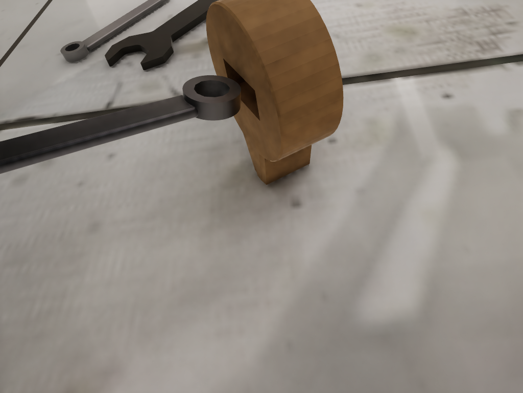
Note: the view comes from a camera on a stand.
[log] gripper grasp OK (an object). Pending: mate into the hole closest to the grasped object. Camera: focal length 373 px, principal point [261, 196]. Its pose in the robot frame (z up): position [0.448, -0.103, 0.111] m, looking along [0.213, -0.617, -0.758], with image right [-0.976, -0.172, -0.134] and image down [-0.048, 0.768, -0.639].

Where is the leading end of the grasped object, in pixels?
[236, 90]
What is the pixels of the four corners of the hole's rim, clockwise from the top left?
[223, 58], [254, 90], [260, 121], [229, 87]
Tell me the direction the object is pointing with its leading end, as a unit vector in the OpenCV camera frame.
[0.81, -0.36, 0.46]
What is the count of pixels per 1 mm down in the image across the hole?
3.2
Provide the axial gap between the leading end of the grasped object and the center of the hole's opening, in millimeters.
2
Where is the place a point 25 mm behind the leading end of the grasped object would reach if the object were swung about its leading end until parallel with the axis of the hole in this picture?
[163, 121]
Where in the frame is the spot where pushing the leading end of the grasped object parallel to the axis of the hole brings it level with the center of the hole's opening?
[240, 88]
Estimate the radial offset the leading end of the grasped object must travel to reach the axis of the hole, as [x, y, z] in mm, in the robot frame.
[-0.1, 0.2, 0.0]
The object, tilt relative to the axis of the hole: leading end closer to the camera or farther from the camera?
farther
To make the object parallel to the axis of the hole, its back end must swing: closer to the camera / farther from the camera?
farther
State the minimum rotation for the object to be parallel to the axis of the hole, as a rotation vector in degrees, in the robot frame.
[-8, 10, -8]
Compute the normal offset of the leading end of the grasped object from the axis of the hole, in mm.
0
